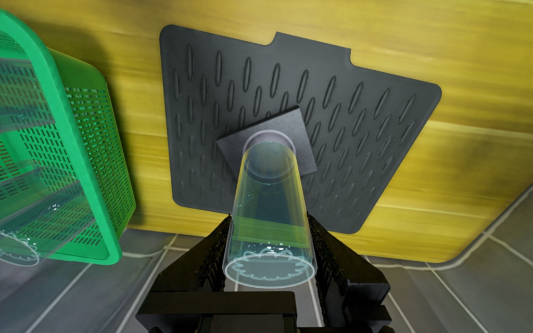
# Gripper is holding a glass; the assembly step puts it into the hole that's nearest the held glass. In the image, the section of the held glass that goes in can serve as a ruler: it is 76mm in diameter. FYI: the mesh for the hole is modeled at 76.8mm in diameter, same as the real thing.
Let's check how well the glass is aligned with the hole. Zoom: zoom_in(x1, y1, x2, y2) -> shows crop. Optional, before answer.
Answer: zoom_in(150, 100, 360, 310)
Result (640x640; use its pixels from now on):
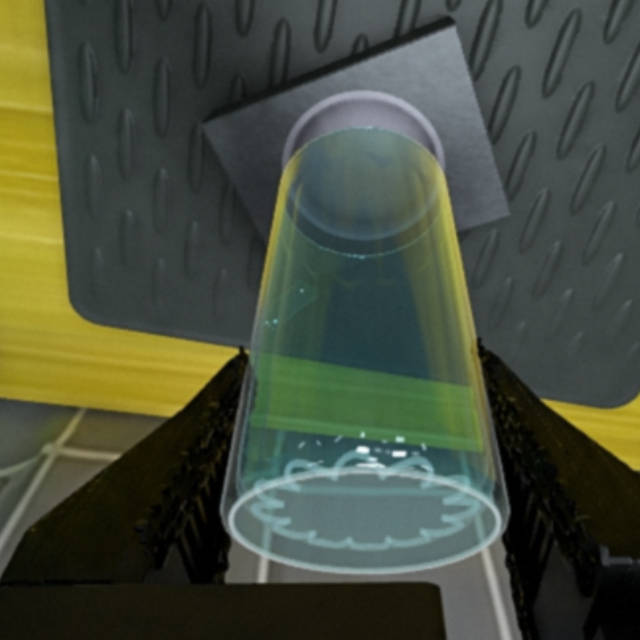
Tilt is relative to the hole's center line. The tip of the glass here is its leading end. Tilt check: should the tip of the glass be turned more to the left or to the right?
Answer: right
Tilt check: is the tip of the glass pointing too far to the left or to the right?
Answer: left
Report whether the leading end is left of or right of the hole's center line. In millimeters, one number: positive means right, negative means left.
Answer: 1
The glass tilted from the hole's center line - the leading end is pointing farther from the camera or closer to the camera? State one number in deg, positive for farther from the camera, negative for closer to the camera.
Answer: -12
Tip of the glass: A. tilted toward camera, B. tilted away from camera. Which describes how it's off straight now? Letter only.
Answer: A
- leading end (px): [362, 197]
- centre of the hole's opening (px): [362, 170]
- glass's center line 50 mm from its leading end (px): [363, 279]
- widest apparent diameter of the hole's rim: 149 px
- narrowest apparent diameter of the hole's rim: 136 px
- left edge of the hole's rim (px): [288, 167]
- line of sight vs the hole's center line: 23°
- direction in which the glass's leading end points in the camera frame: [0.01, -0.63, 0.78]
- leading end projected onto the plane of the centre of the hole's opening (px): [364, 169]
